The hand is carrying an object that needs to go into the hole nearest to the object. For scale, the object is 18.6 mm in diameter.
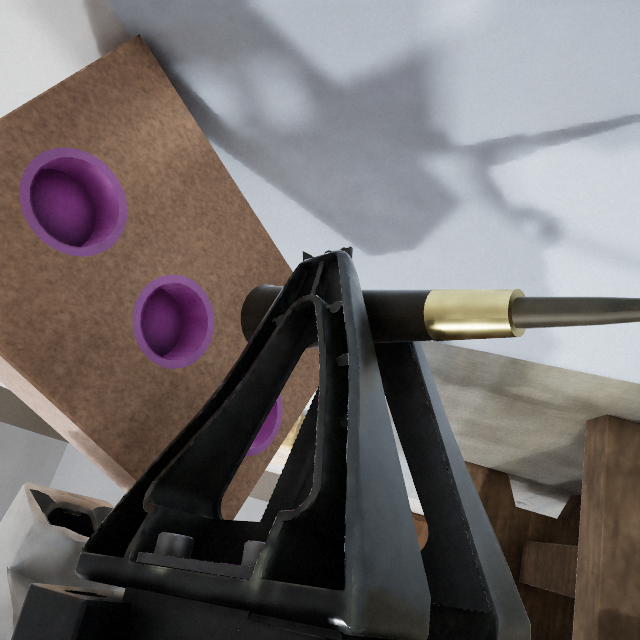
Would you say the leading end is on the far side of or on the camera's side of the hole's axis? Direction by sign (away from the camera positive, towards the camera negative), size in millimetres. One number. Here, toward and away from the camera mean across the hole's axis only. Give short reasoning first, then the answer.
Leading end at (262, 319), hole at (175, 321)
Gap along the axis ≈ 35.0 mm
Pushed straight in, it lands at (188, 322)
Its miss has a component of 12.3 px away from the camera
Scale that way ≈ 2.76 px/mm
Offset = 12.3 / 2.76 = 4.5 mm
Answer: +4.5
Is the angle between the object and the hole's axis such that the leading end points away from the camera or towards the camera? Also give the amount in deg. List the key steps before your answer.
Leading end at (262, 319)
50 mm back along its center line: (420, 315)
If it were straight, that would be at (421, 312)
The difference has a component of 1.5 px towards the camera
At about 2.56 px/mm, that's 1.5 / 2.56 = 0.6 mm
Its tail end leans asin(0.6 / 50) = 1° that way, so its leading end points away from the camera
Answer: Away, 1°
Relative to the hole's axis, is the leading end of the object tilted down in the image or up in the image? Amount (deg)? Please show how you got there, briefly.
Leading end at (262, 319)
50 mm back along its center line: (420, 315)
If it were straight, that would be at (421, 312)
The difference has a component of 2.7 px down in the image
At about 4.76 px/mm, that's 2.7 / 4.76 = 0.6 mm
Its tail end leans asin(0.6 / 50) = 1° that way, so its leading end points up in the image
Answer: Up, 1°
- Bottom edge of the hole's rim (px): (177, 360)
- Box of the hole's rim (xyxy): [140, 282, 207, 360]
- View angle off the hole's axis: 33°
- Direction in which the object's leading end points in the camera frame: [-0.73, 0.02, 0.68]
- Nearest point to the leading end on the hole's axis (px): (250, 318)
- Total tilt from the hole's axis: 1°
